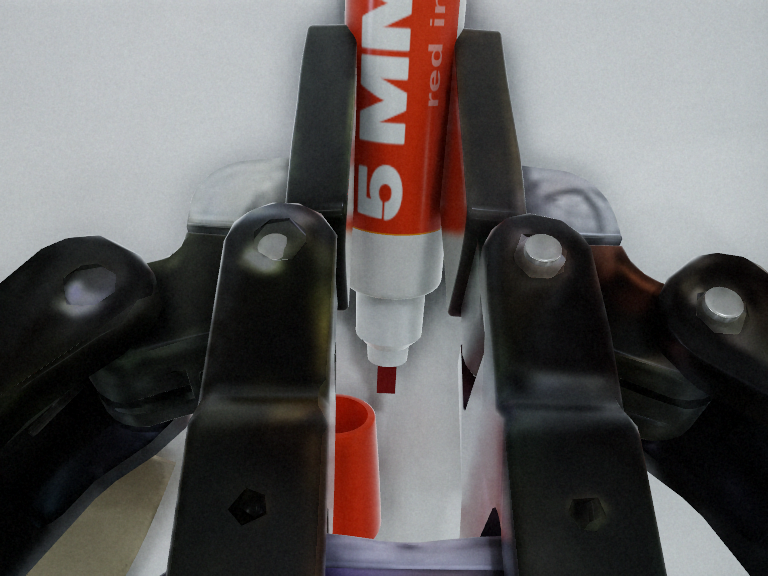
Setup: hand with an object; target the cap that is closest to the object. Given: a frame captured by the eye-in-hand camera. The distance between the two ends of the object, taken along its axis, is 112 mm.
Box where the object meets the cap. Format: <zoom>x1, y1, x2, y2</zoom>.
<zoom>240, 210, 500, 470</zoom>
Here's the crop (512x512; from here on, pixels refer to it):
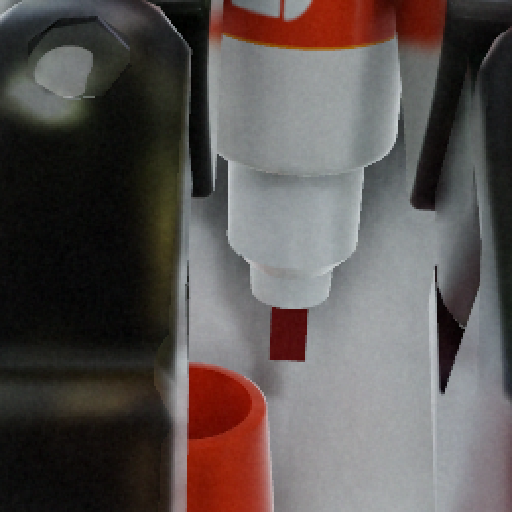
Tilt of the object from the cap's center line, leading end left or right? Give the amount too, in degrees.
left, 0.4 deg
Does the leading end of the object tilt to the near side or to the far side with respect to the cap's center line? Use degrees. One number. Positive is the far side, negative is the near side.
0.4
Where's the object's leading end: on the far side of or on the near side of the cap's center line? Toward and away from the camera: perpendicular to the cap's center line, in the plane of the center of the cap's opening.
far side
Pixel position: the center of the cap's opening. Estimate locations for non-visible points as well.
[183, 402]
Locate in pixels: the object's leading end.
[287, 352]
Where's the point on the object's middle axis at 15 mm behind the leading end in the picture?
[295, 198]
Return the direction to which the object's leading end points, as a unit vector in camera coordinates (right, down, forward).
[-0.04, 0.92, 0.39]
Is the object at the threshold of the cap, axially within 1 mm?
no
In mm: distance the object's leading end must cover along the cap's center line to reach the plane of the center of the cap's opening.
4.3 mm
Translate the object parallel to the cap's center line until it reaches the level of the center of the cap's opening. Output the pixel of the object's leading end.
[285, 394]
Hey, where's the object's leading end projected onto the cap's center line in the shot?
[184, 359]
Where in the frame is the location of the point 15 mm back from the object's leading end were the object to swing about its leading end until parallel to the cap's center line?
[293, 198]
